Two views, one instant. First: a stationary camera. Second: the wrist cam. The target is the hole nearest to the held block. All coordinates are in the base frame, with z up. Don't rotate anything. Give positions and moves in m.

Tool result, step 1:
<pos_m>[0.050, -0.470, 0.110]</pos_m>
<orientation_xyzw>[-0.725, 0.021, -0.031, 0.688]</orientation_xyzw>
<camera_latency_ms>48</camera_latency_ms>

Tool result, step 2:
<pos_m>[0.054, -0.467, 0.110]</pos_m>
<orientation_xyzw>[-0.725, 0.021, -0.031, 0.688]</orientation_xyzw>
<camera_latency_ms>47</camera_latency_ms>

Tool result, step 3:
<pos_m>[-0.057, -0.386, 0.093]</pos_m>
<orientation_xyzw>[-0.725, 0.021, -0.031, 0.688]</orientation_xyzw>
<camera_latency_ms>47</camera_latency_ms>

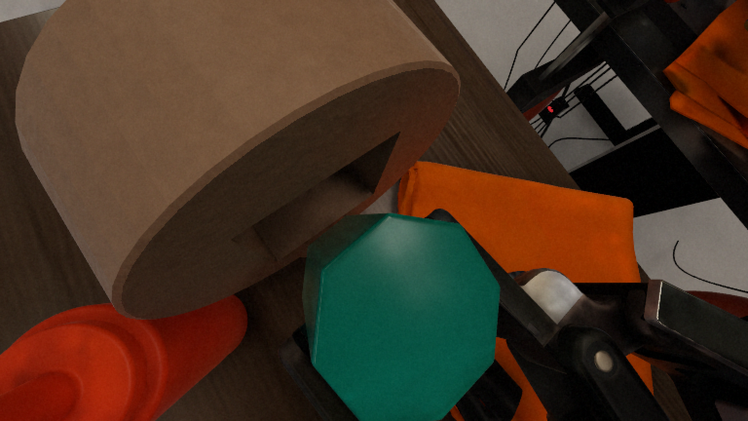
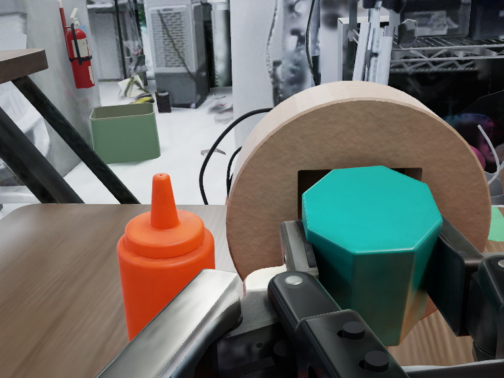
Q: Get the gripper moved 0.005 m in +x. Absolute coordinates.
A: [-0.052, -0.386, 0.093]
